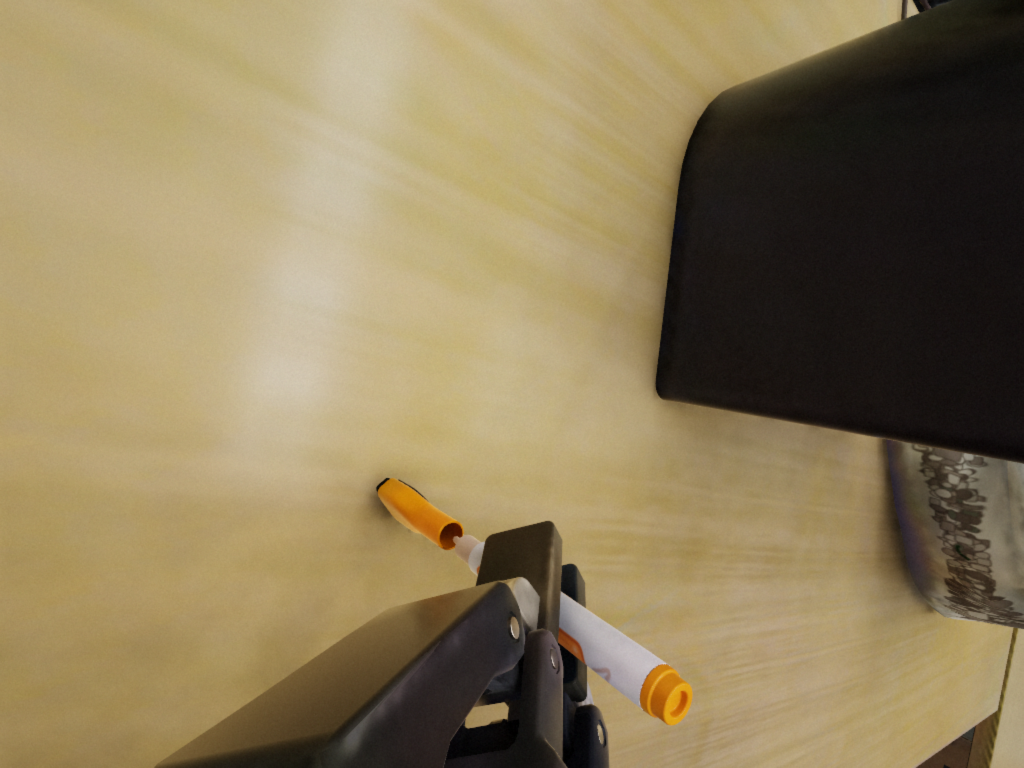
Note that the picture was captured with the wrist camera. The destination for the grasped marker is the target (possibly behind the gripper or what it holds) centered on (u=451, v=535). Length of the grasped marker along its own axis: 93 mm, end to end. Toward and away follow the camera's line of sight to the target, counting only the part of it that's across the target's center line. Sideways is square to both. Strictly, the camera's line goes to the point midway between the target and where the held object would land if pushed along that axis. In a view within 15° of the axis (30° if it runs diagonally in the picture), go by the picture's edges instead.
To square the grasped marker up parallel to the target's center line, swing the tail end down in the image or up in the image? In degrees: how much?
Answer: 2 degrees up

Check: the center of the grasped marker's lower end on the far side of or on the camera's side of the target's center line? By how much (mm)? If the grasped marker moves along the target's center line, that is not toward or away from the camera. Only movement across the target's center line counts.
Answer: 0 mm

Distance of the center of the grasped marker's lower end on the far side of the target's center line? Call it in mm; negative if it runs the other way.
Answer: 0

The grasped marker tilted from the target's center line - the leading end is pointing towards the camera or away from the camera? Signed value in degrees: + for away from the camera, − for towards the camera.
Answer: 1
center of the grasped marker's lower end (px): (454, 538)
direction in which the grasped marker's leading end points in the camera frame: [-0.56, -0.13, 0.82]
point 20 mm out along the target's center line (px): (483, 556)
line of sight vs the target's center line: 37 degrees
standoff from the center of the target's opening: 2 mm
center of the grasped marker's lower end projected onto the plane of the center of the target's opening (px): (451, 536)
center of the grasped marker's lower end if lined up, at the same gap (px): (454, 537)
